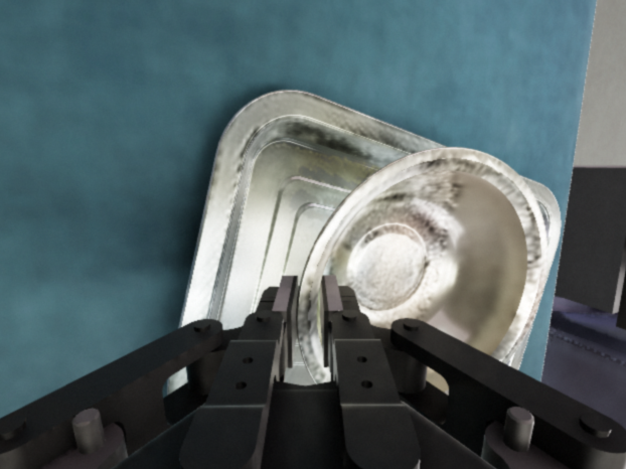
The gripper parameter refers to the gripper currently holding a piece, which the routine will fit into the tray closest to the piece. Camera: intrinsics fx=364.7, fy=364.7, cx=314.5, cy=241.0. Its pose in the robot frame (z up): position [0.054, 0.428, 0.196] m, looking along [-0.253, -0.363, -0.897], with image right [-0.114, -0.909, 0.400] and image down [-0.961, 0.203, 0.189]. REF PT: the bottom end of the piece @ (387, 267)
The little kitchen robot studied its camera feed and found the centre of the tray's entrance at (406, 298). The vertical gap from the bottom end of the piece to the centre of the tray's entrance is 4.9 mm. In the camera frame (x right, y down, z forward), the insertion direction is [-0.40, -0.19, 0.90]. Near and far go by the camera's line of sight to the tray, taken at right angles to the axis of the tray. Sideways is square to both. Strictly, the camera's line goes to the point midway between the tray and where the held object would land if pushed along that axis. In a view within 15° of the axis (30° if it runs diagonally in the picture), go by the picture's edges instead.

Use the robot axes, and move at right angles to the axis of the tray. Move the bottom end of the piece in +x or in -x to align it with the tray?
-x
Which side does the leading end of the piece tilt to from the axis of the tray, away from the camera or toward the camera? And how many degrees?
Away, 2°
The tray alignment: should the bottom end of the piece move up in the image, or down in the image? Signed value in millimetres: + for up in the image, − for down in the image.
-11.2
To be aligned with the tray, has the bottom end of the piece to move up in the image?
No
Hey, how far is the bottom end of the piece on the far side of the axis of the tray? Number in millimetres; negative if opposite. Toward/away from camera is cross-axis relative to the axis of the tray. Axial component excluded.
-26.5
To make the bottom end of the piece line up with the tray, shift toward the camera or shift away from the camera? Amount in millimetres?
Away, 26.5 mm
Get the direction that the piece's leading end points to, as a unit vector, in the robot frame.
[0.05, -0.08, -1.00]
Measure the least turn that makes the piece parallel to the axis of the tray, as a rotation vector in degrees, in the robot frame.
[5, 3, 0]
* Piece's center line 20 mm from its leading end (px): (408, 280)
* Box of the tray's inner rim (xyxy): [184, 100, 559, 429]
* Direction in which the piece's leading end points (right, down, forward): [-0.33, -0.25, 0.91]
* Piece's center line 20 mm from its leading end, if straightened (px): (410, 277)
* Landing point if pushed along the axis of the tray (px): (382, 265)
